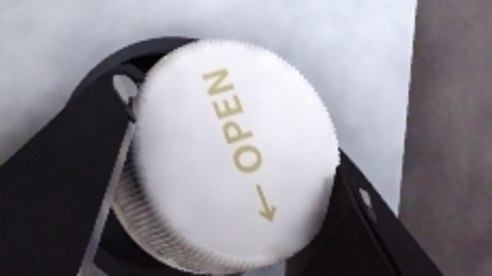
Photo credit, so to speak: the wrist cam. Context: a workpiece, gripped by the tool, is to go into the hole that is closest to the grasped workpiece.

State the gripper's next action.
Tilt the workpiece's back end 5 deg left and 13 deg down in the image, pivoting on its leading end. Shift the workpiece 2.3 mm left. Then guide it straight in.
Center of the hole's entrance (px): x=176, y=161
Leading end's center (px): x=200, y=164
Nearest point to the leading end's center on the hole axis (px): x=184, y=163
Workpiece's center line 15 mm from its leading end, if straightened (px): x=231, y=172
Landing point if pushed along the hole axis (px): x=191, y=162
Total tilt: 14 deg
